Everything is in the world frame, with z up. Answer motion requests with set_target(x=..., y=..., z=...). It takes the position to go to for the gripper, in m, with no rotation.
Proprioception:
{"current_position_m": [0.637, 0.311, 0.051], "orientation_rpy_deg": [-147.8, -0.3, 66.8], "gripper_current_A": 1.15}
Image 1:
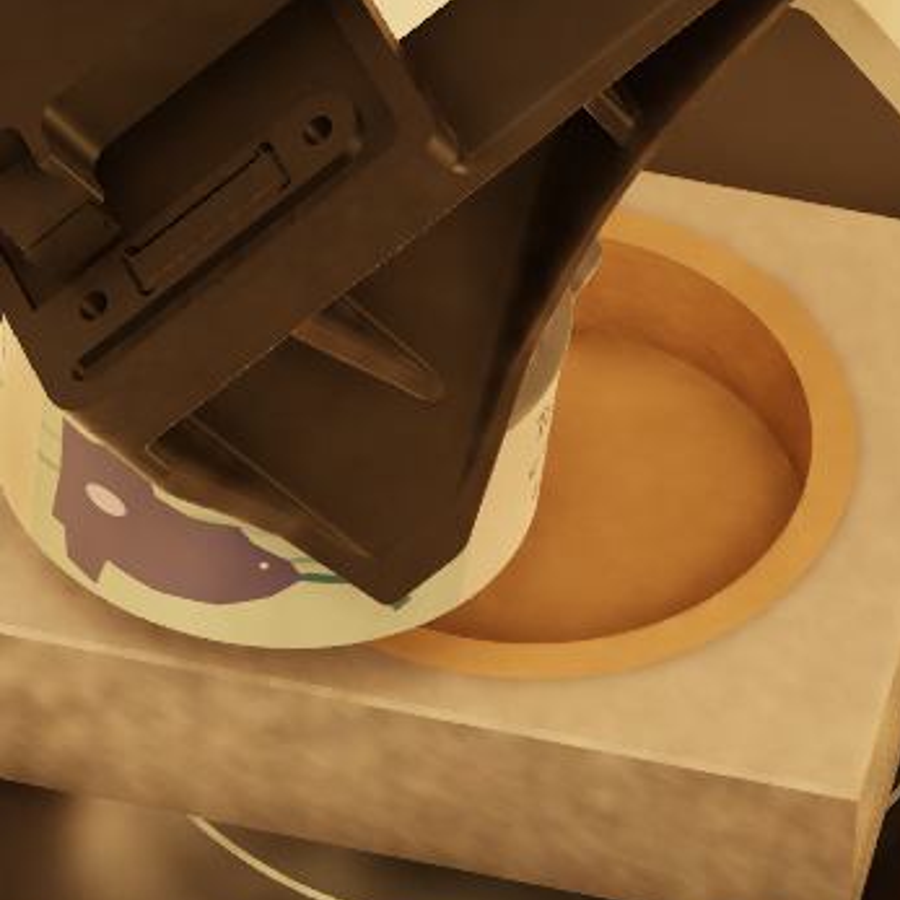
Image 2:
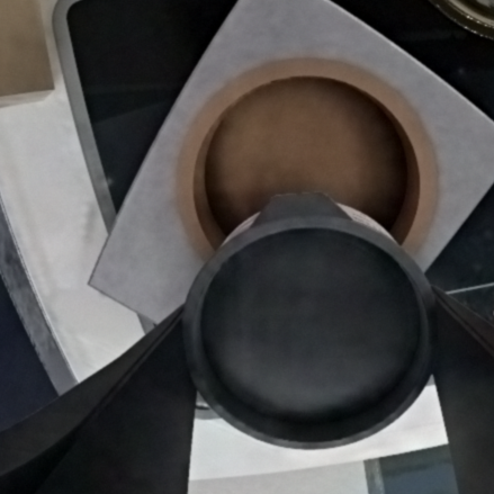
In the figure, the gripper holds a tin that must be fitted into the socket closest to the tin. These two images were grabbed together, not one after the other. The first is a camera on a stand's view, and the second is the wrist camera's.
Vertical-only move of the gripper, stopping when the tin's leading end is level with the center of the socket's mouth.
set_target(x=0.637, y=0.311, z=0.042)
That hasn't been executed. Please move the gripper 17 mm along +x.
set_target(x=0.654, y=0.311, z=0.051)
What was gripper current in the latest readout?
1.15 A
